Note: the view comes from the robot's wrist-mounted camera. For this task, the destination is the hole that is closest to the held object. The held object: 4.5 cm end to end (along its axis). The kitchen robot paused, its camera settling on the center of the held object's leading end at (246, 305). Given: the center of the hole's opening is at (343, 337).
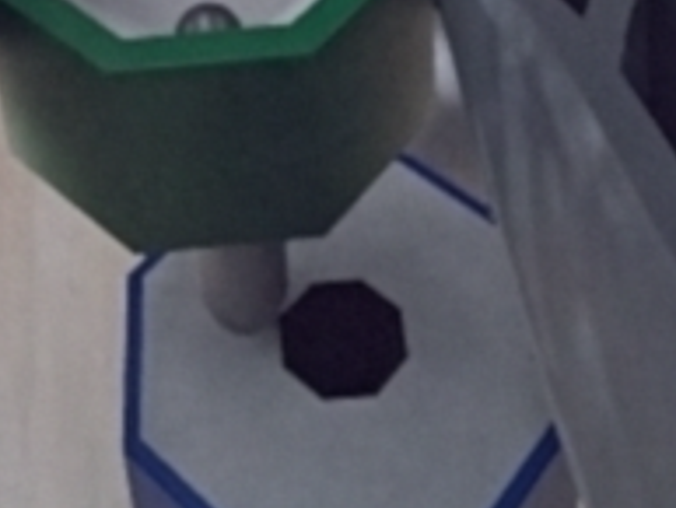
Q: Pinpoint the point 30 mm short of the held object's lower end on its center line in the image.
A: (217, 47)
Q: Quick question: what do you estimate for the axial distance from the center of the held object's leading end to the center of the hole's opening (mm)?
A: 1 mm
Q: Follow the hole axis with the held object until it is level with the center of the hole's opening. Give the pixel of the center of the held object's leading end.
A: (247, 315)
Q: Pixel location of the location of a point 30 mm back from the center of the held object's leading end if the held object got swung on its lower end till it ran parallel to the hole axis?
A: (218, 43)
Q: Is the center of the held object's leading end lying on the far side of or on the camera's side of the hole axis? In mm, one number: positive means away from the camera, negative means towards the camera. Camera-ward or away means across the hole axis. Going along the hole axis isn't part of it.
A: 3
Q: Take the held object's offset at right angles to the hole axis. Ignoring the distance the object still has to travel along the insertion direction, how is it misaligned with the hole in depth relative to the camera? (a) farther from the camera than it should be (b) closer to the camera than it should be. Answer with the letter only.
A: a
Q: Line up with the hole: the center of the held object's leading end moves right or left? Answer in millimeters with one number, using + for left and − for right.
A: -8
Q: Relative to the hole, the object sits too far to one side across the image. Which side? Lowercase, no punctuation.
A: left
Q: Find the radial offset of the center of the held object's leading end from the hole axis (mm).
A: 8 mm
